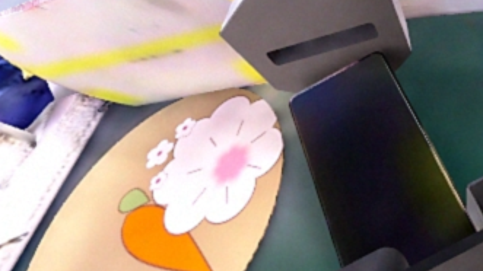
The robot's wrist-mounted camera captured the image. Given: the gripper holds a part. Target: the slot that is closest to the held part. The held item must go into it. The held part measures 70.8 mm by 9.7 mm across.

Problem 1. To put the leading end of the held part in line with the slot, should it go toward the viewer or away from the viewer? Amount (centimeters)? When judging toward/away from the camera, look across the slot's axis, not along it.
1.60 cm toward
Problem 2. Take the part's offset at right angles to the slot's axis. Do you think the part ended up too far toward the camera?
No
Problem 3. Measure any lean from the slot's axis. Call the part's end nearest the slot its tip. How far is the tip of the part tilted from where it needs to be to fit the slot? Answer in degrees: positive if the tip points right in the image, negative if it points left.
-22°
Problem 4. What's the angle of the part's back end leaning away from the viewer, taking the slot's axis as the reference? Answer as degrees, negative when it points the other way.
7
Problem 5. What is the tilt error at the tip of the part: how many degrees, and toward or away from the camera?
7° toward the camera
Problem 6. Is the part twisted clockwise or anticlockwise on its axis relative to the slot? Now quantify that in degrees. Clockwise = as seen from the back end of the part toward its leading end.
0°
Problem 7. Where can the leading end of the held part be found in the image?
[335, 75]
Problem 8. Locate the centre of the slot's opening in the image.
[321, 45]
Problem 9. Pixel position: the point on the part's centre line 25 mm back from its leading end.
[348, 107]
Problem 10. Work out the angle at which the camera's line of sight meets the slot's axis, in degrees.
46
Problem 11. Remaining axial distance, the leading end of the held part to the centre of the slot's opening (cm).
1.17 cm
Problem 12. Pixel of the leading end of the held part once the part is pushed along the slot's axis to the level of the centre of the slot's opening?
[335, 62]
